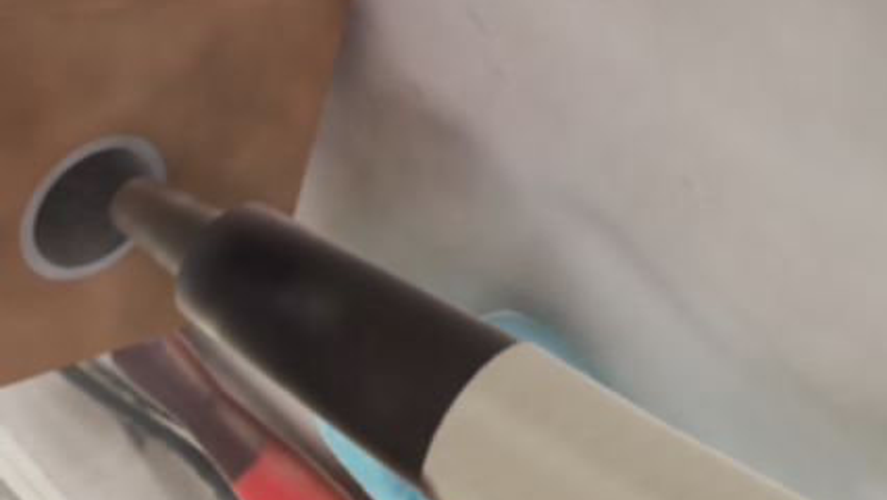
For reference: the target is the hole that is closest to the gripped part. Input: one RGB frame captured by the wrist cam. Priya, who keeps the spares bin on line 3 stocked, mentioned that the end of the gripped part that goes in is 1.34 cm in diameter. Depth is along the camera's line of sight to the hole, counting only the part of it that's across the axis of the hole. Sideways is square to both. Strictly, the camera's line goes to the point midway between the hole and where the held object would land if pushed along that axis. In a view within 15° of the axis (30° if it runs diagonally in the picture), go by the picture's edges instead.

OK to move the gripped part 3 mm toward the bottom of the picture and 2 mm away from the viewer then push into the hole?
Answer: No. Tilt the gripped part's rear end 3° toward the bottom of the picture, pivoting on its leading end. Then make that move, and slide it straight in.

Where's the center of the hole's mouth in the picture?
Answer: (96, 208)

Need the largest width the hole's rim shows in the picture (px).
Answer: 143 px

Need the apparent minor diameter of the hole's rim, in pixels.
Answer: 92 px

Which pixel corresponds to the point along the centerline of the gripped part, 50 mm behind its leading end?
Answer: (527, 451)

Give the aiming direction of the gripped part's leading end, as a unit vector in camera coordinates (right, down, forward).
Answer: [-0.84, -0.46, 0.27]

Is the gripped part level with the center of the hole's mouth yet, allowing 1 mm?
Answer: No

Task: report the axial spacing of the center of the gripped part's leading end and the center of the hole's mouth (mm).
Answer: 5 mm

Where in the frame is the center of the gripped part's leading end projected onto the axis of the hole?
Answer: (127, 231)

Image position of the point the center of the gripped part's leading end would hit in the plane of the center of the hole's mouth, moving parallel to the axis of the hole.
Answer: (101, 179)

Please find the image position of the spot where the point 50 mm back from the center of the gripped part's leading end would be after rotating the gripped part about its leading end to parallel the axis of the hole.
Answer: (509, 469)
